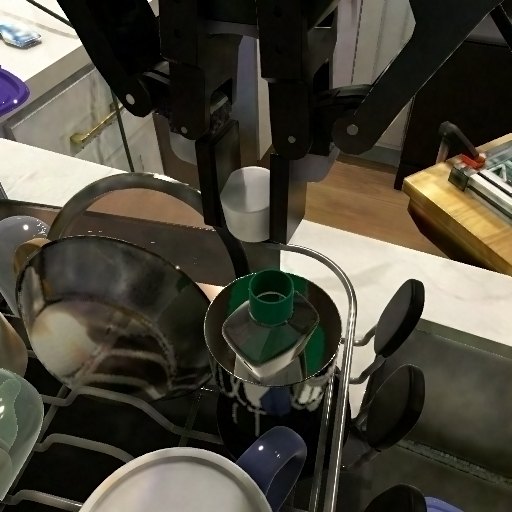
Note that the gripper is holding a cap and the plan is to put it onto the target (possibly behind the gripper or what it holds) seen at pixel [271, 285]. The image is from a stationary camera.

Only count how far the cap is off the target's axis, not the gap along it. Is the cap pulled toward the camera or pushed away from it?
pushed
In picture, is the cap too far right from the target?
No
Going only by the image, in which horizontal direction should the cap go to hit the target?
Rightward
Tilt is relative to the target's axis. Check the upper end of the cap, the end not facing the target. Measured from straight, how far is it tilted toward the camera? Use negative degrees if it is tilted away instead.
10°
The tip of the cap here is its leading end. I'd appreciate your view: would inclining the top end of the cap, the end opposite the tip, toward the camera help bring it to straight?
No
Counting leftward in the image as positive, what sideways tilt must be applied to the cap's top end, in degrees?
-5°
